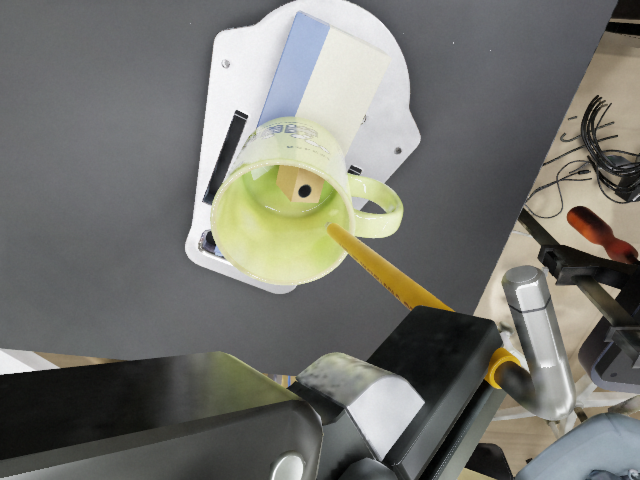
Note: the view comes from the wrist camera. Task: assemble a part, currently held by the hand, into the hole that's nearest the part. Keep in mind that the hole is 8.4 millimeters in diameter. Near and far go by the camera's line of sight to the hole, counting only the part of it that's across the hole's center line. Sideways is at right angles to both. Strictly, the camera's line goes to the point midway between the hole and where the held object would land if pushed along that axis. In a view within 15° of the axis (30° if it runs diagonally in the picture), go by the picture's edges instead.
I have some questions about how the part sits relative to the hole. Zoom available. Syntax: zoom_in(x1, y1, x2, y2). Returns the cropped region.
zoom_in(260, 160, 370, 270)
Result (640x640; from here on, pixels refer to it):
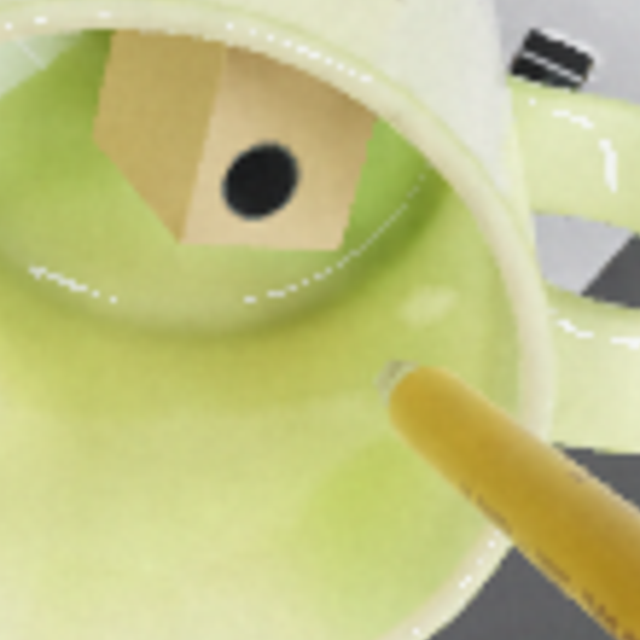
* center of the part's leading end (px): x=395, y=380
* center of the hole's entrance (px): x=260, y=181
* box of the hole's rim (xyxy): [225, 146, 295, 216]
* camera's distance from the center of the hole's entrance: 24.7 cm
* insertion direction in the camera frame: [-0.43, -0.53, 0.74]
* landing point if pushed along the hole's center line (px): x=216, y=179

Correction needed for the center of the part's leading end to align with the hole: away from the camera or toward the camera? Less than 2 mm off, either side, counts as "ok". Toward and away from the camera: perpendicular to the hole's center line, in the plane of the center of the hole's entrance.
away

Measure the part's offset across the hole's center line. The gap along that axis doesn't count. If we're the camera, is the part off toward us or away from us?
toward us

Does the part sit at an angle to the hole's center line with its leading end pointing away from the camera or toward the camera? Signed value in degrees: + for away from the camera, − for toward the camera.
22.7

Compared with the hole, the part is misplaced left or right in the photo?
Left

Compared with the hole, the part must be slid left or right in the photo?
Right
